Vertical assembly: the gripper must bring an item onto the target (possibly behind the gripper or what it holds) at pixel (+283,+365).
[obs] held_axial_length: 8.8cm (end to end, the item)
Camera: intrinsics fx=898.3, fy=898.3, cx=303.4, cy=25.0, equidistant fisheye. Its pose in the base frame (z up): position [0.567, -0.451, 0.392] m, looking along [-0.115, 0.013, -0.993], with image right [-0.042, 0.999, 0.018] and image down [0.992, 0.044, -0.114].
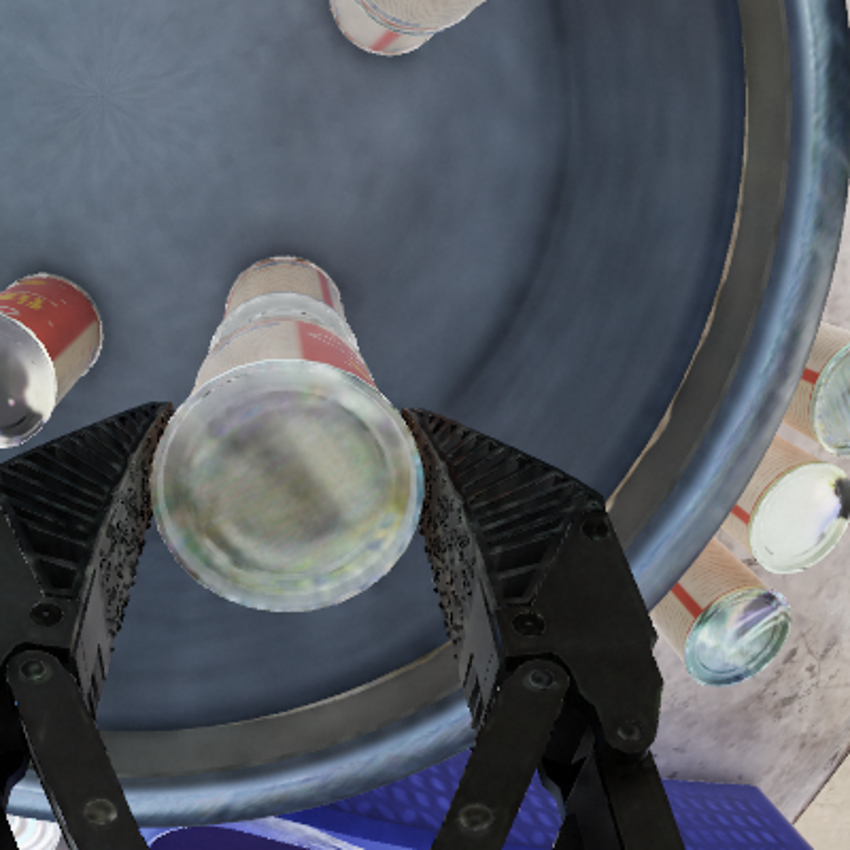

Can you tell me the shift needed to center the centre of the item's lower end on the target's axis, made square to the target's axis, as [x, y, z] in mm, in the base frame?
[2.5, -0.3, 0.0]
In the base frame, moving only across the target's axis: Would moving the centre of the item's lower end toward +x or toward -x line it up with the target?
+x
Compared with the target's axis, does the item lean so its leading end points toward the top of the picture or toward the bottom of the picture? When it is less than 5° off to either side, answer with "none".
down
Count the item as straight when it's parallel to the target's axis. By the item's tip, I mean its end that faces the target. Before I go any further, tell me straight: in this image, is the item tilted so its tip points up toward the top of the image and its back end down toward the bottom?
No
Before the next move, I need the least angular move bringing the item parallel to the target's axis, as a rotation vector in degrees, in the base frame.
[0, 6, 0]
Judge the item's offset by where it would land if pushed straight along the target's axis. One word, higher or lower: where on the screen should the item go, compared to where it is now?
lower
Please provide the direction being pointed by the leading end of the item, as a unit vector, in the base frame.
[0.11, 0.00, -0.99]
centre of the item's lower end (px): [284, 402]
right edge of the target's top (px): [360, 365]
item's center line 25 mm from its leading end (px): [285, 421]
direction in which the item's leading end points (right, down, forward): [-0.03, 0.22, 0.97]
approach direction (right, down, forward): [-0.02, 0.11, 0.99]
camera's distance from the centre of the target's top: 30.7 cm
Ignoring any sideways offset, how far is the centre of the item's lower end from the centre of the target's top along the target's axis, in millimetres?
Can't tell exactly at this size: about 27 to 59 mm. A closer look would help.
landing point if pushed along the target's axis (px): [284, 358]
